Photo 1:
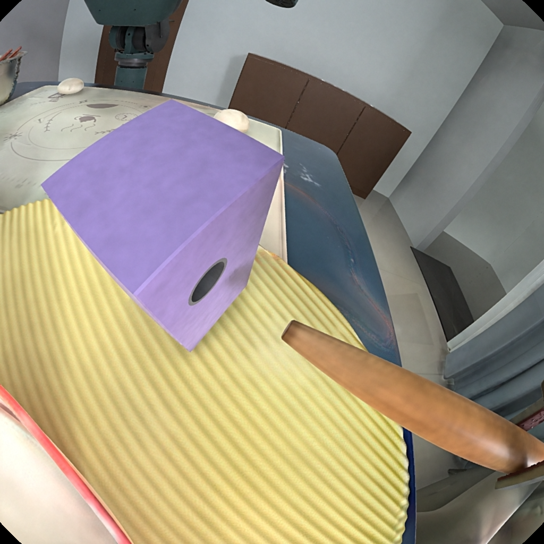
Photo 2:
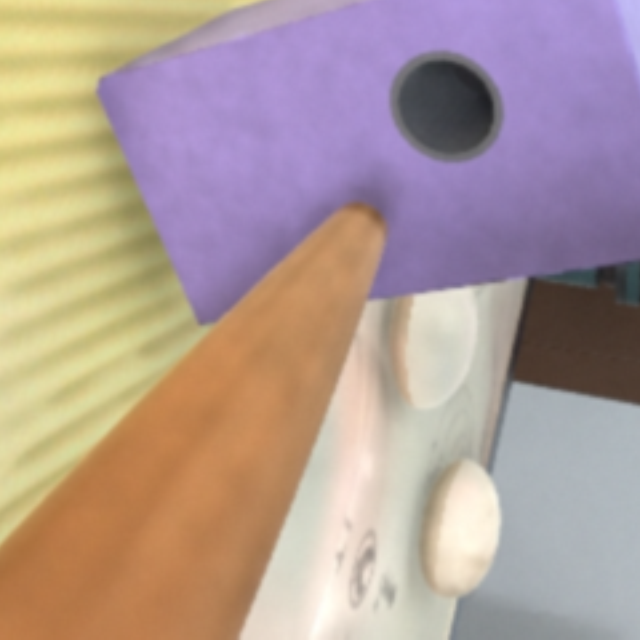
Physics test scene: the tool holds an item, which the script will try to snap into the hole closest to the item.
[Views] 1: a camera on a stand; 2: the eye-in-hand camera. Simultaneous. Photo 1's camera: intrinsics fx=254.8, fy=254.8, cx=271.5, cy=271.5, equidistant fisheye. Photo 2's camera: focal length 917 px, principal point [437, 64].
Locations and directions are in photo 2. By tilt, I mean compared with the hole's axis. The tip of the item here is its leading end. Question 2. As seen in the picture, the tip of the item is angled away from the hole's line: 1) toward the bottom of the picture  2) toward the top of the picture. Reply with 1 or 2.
2
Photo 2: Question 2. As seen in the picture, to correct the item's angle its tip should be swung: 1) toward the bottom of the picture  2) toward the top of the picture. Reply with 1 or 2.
1
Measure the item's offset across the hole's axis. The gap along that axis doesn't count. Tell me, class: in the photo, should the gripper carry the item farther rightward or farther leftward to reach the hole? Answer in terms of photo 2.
It should carry it farther rightward.
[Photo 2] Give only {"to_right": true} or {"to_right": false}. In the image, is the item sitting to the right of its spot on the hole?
{"to_right": false}
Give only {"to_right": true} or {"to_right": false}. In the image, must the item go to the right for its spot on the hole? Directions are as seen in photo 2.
{"to_right": true}
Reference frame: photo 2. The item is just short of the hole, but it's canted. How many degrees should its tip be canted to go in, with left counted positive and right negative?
-2°
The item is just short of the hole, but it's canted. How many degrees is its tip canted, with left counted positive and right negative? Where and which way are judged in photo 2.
+2°
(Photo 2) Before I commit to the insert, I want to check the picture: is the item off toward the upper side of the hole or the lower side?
It's off toward the lower side in the picture.
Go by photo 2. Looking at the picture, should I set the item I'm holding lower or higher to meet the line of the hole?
higher
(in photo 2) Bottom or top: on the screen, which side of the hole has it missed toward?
bottom
